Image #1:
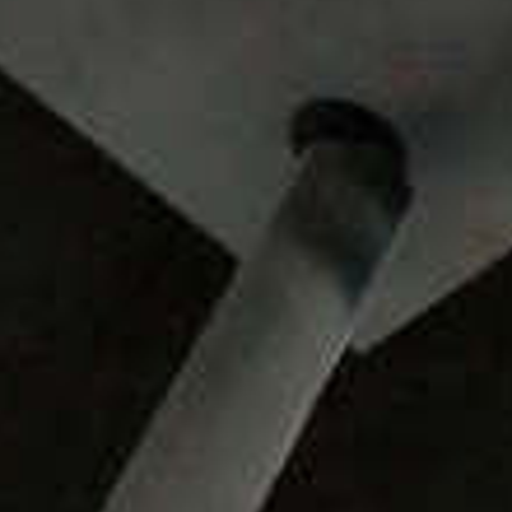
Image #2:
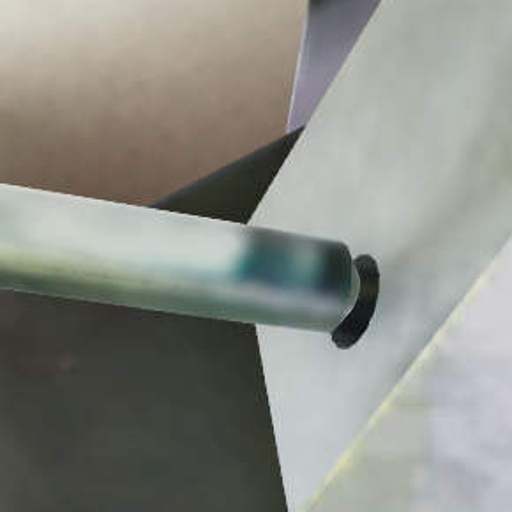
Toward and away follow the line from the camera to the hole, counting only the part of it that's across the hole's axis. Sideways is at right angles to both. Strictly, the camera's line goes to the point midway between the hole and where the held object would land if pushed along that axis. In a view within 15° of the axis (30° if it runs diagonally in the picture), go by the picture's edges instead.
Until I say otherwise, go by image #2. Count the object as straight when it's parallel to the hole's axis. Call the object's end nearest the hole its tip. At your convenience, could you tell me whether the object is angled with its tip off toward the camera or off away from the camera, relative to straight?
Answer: Toward
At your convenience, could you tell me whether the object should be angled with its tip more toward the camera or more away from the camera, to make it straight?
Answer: Away
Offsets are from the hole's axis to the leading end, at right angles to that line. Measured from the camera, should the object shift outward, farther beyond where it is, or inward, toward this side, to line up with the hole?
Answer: Outward
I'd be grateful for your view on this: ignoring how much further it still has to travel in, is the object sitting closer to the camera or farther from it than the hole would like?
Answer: closer
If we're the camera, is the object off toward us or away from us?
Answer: toward us
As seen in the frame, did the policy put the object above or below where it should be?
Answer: Above
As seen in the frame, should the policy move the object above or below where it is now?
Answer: Below
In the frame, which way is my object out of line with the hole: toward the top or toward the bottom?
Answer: top
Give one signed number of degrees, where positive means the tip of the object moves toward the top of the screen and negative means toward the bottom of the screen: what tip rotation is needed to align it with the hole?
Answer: -7
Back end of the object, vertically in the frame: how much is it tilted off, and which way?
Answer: 7°, down
